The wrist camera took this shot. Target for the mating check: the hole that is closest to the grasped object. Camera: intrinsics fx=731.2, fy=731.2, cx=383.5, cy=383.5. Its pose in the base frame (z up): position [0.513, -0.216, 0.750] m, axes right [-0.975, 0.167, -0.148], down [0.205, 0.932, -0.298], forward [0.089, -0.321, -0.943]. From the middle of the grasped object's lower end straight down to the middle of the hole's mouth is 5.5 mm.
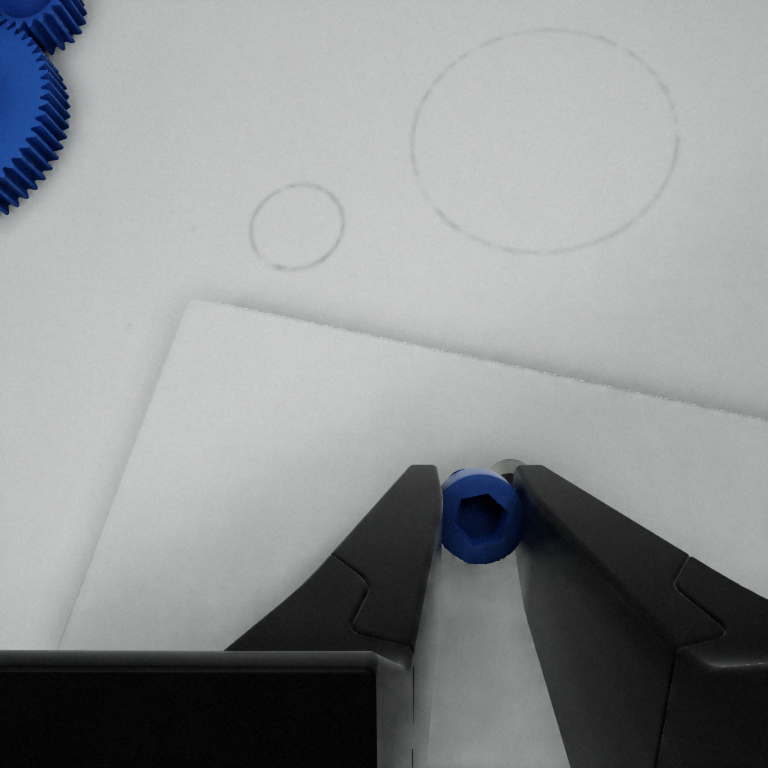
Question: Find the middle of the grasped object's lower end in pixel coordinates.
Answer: x=466, y=491
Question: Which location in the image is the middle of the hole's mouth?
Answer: x=510, y=483
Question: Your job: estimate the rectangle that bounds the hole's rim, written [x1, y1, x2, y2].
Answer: [485, 459, 535, 507]
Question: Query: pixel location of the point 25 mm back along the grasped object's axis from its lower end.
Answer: x=478, y=514
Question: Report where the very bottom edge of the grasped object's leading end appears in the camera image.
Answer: x=466, y=514
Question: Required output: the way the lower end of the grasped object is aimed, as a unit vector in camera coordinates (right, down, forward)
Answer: [0.04, 0.01, 1.00]
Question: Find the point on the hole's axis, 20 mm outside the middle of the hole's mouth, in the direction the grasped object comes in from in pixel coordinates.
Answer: x=512, y=462
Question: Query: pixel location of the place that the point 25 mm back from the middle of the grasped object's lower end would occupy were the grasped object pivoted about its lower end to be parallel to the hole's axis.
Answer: x=459, y=463
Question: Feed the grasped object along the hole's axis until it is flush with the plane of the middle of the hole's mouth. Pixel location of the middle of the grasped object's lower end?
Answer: x=467, y=495
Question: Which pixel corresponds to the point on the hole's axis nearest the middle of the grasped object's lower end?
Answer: x=511, y=478
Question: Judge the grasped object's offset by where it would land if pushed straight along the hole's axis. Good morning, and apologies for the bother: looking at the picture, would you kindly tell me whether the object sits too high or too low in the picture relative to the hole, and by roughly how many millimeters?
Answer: Too low, by 2 mm
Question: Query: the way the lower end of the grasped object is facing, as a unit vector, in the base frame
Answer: [0.05, -0.31, -0.95]
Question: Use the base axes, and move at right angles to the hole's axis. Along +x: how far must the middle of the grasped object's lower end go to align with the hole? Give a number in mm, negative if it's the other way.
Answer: -8
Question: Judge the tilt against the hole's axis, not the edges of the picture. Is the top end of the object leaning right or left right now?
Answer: Right
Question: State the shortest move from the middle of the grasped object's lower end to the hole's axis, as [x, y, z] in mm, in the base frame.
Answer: [-8.2, -0.7, 0.0]
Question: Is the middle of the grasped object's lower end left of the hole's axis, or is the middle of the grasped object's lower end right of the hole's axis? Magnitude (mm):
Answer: Left, 8 mm
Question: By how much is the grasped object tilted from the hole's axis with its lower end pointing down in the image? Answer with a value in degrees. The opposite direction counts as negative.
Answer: -17
